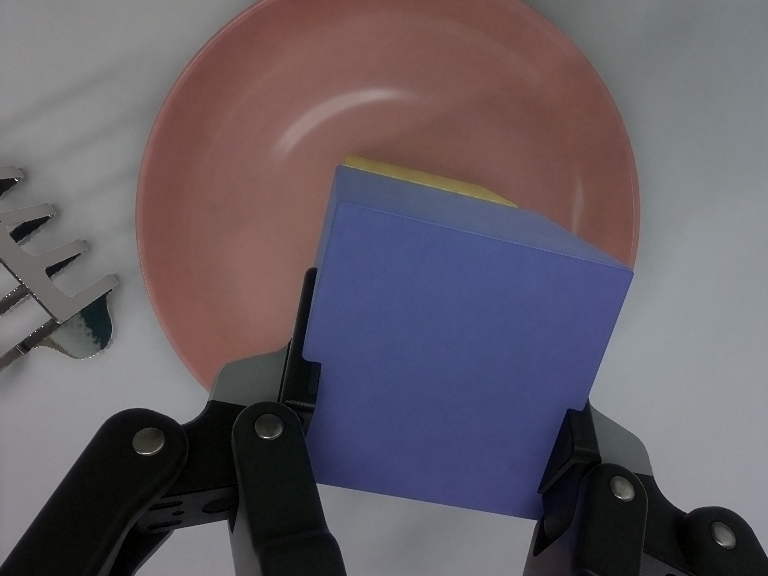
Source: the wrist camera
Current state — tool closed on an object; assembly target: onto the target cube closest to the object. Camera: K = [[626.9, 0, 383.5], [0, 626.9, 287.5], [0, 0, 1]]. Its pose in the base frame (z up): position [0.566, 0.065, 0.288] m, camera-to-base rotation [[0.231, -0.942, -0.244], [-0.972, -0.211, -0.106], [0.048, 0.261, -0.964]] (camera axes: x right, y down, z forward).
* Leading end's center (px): (413, 287)
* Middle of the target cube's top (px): (410, 274)
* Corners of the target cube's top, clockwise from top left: (341, 163), (521, 205), (471, 374), (303, 339)
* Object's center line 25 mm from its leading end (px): (425, 317)
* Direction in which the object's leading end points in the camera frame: [-0.07, -0.30, 0.95]
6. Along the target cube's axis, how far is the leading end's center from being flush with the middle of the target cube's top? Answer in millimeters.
Can't tell exactly when looking along the axis: probably 21 to 42 mm. A side view would settle it.
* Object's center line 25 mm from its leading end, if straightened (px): (423, 313)
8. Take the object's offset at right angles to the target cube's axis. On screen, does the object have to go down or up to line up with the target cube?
Down
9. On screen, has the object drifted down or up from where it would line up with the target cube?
Up
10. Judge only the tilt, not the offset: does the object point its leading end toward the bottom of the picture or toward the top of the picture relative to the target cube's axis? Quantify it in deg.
Up, 2.2 deg
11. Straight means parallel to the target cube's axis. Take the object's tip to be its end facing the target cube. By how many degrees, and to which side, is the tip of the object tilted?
1.6° to the left
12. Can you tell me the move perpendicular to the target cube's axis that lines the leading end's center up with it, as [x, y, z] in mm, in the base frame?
[-2.2, -1.9, 0.0]
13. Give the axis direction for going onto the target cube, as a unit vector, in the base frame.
[0.00, 0.00, -1.00]
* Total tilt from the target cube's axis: 2.7 deg
